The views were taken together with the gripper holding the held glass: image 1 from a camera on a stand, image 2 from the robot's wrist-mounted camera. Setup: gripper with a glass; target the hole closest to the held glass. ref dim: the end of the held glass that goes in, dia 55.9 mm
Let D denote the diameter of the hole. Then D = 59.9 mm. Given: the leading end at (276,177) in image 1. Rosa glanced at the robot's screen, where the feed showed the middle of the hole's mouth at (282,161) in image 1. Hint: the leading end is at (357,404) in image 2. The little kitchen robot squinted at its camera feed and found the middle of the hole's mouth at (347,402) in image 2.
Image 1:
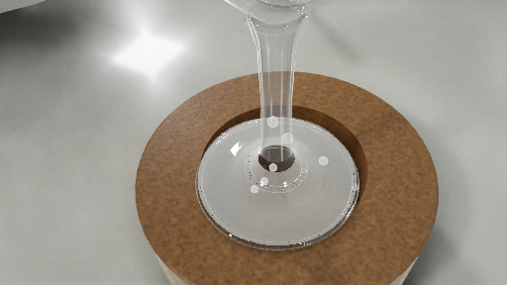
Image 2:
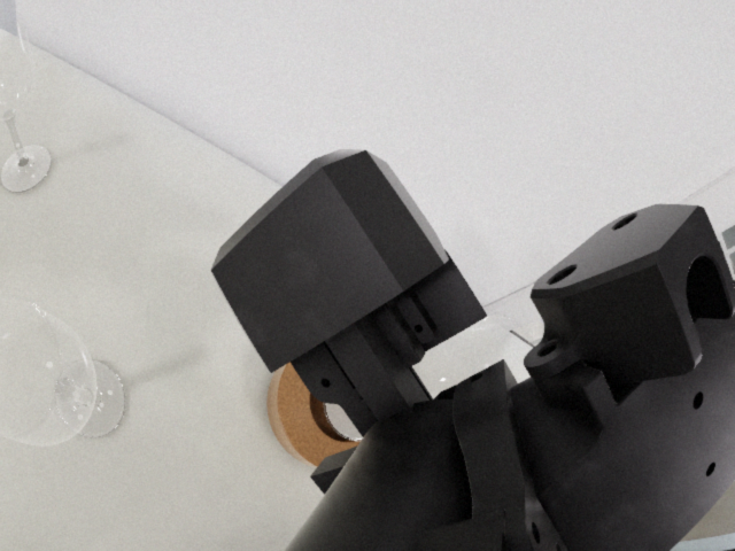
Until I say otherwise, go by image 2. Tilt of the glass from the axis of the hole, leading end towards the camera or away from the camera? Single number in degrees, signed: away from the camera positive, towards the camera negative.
0
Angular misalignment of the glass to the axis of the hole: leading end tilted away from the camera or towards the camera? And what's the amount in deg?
0°
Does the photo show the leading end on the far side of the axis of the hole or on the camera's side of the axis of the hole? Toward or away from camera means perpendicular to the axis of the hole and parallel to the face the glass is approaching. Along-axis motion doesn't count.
Far side
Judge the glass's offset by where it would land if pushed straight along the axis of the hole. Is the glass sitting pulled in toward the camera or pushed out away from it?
Pushed out away from the camera, 7 mm.
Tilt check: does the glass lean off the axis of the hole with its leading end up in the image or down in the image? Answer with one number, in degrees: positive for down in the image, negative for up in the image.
0
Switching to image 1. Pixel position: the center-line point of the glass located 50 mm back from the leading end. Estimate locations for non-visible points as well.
(276,59)
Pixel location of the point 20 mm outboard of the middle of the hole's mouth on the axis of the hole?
(282,122)
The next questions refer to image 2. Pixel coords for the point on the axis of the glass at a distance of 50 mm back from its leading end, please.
(395,396)
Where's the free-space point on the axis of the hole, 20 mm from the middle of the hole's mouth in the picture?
(361,399)
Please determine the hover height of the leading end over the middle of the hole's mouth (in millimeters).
0 mm
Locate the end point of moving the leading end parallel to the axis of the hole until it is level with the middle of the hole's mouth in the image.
(357,404)
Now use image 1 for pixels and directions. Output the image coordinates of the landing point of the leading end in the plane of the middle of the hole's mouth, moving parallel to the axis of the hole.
(276,178)
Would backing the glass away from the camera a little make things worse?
No
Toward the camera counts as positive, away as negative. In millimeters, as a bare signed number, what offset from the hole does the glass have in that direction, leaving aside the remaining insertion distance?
8
